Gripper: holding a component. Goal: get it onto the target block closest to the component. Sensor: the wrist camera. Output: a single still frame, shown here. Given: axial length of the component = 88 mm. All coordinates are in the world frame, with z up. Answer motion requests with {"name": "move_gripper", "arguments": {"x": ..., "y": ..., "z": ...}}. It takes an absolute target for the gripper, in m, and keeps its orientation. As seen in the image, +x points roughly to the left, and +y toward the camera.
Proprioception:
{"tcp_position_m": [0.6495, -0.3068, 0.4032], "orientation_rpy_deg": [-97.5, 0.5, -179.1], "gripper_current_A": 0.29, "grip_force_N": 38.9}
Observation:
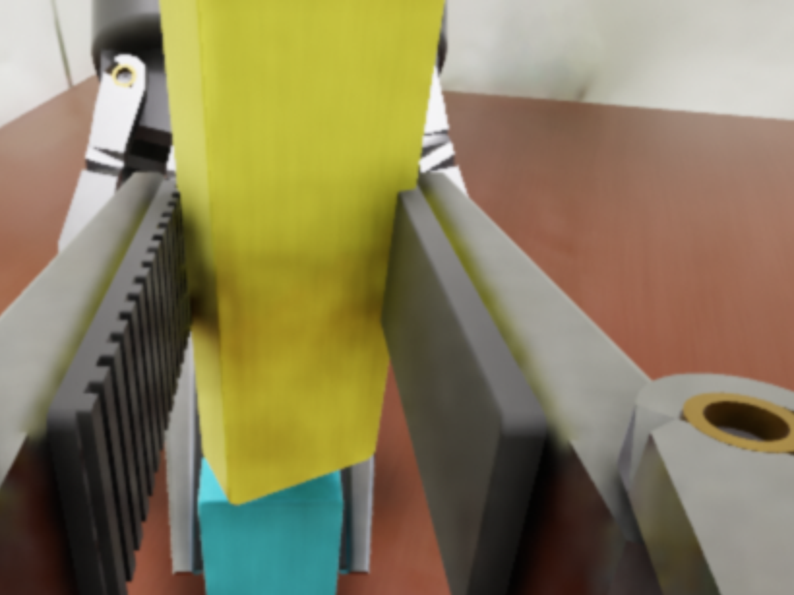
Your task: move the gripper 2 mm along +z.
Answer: {"name": "move_gripper", "arguments": {"x": 0.6495, "y": -0.3068, "z": 0.4052}}
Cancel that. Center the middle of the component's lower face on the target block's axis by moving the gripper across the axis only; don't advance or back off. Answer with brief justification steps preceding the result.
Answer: Now at [0.6495, -0.3068, 0.4032]
Move by [0.0038, -0.0079, 0.0000]
x: 0.6495 + 0.0038 = 0.6533
y: -0.3068 - 0.0079 = -0.3147
z: 0.4032 + 0.0000 = 0.4032
Final answer: {"name": "move_gripper", "arguments": {"x": 0.6533, "y": -0.3147, "z": 0.4032}}
